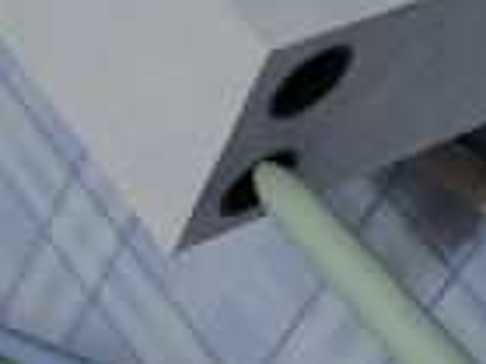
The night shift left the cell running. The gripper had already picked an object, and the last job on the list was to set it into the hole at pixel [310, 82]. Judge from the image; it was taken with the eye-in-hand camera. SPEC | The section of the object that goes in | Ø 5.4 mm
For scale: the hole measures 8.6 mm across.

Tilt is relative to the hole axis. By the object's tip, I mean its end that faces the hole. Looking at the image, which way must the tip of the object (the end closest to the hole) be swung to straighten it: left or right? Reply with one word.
right
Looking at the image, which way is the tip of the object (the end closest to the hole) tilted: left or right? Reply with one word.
left
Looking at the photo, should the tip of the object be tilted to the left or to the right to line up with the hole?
To the right.
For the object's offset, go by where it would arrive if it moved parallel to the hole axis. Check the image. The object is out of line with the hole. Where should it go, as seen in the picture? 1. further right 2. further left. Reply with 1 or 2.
1
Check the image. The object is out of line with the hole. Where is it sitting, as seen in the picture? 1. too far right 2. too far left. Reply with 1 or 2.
2
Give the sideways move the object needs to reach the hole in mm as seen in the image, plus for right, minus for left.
+9.0 mm
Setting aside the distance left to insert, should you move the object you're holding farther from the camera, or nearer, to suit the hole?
Nearer
